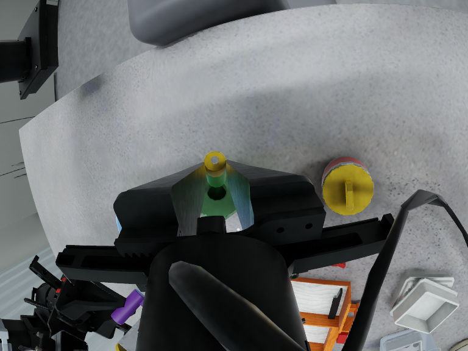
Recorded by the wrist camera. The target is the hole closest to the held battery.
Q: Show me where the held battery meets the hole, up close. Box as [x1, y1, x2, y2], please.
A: [170, 140, 270, 240]
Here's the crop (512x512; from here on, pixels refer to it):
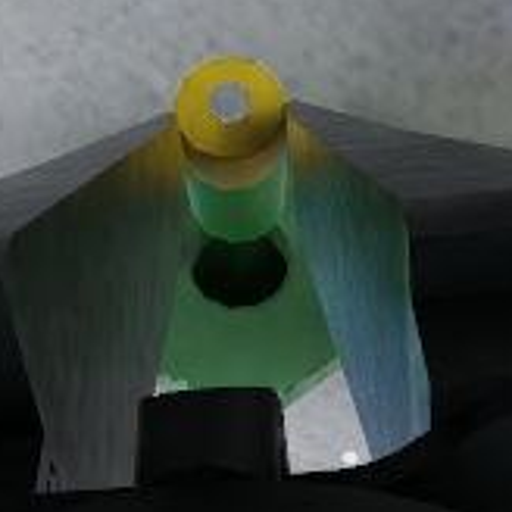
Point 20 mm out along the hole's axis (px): (235, 228)
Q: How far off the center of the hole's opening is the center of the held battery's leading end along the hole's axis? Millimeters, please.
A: Can't tell exactly from nearly end-on: roughly 8 to 31 mm. A side view would settle it.
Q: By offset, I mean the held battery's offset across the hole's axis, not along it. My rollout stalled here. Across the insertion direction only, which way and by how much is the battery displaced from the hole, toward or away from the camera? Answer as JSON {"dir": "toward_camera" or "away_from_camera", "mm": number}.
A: {"dir": "away_from_camera", "mm": 7.1}
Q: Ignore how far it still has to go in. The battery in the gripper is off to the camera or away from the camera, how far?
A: Away from the camera, 7.1 mm.
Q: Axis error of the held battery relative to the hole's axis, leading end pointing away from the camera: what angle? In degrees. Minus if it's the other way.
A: -1
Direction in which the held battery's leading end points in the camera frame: [-0.05, 0.32, 0.95]
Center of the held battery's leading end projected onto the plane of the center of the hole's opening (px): (239, 220)
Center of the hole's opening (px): (238, 256)
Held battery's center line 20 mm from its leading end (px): (234, 162)
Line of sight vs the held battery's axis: 18 degrees
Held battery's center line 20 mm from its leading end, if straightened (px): (235, 163)
